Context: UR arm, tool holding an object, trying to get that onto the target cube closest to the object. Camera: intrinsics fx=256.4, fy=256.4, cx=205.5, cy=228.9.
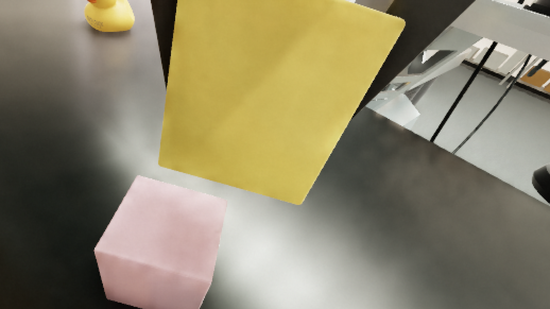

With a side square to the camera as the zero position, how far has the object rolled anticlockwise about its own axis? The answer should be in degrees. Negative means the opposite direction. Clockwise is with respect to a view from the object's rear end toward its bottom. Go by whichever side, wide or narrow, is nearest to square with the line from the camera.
5
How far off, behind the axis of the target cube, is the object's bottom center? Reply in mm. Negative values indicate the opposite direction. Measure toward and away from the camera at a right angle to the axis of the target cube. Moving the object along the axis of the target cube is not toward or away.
10
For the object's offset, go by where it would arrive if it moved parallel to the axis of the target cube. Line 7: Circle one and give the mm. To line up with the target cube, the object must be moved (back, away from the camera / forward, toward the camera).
Forward, toward the camera, 10 mm
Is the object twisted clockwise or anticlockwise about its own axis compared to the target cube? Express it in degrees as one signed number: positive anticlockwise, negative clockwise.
1
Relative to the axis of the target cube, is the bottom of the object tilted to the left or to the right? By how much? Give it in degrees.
Left, 1°
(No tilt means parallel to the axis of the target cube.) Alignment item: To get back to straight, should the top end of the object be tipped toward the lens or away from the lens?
The top end should be tipped 11° toward the lens.
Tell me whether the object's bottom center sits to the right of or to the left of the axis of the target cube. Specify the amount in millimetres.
Right, 14 mm
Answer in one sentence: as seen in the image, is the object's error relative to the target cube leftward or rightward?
Its error is rightward.
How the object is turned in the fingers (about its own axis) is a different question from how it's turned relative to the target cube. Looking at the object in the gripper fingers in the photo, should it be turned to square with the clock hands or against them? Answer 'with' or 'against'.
with
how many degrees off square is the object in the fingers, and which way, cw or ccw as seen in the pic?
2° ccw
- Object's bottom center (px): [233, 157]
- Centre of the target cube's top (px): [169, 221]
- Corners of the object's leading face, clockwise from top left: [185, 121], [285, 150], [301, 207], [156, 167]
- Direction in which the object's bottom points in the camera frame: [-0.23, 0.74, 0.64]
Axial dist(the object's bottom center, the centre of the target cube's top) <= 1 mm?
No
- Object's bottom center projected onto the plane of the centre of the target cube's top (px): [216, 209]
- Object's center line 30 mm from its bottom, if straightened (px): [275, 29]
